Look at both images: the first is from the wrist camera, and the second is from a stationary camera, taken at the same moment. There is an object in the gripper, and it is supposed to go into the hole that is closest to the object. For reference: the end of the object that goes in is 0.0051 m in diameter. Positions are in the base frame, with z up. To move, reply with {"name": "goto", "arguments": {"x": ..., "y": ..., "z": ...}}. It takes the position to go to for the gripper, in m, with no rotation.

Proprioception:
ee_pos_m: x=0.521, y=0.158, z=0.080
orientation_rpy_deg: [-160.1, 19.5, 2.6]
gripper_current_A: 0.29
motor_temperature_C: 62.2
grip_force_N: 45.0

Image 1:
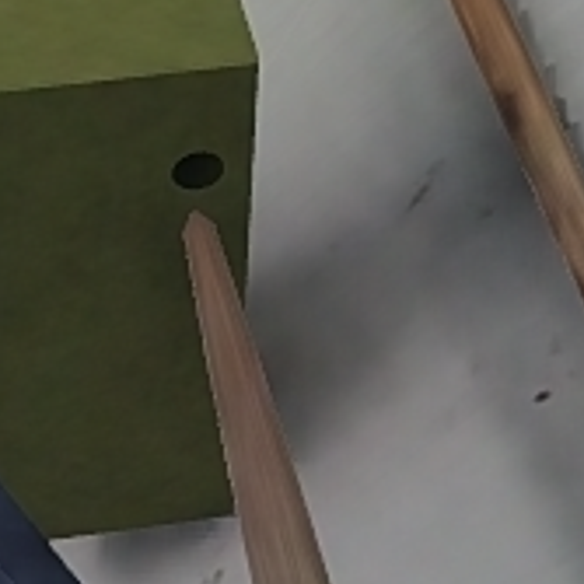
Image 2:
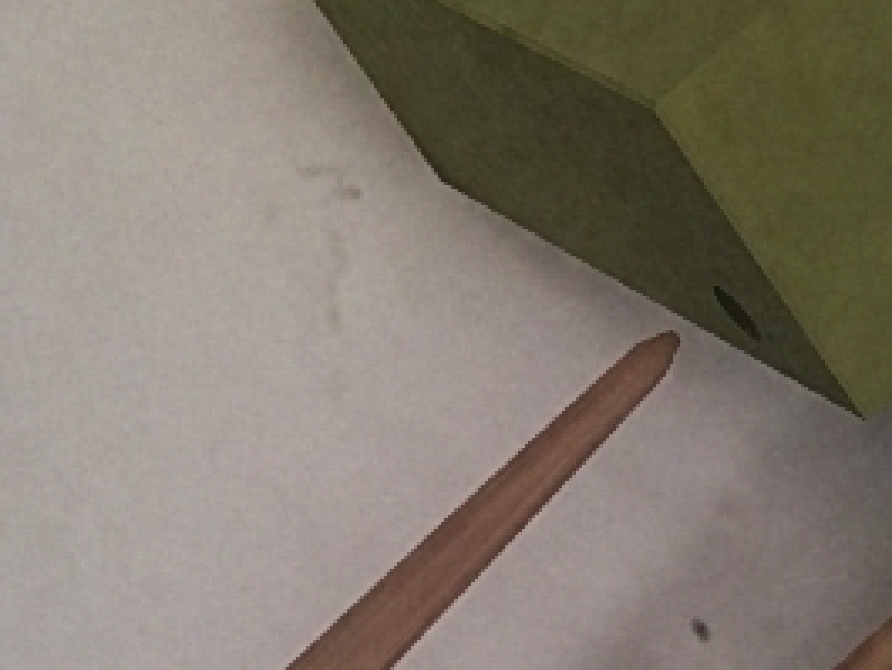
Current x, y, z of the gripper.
x=0.521, y=0.158, z=0.080
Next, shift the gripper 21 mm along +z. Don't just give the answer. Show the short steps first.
Now at x=0.521, y=0.158, z=0.080
Move by x=0.000, y=0.000, z=0.021
x: 0.521 + 0.000 = 0.521
y: 0.158 + 0.000 = 0.158
z: 0.080 + 0.021 = 0.101
Answer: {"name": "goto", "arguments": {"x": 0.521, "y": 0.158, "z": 0.101}}
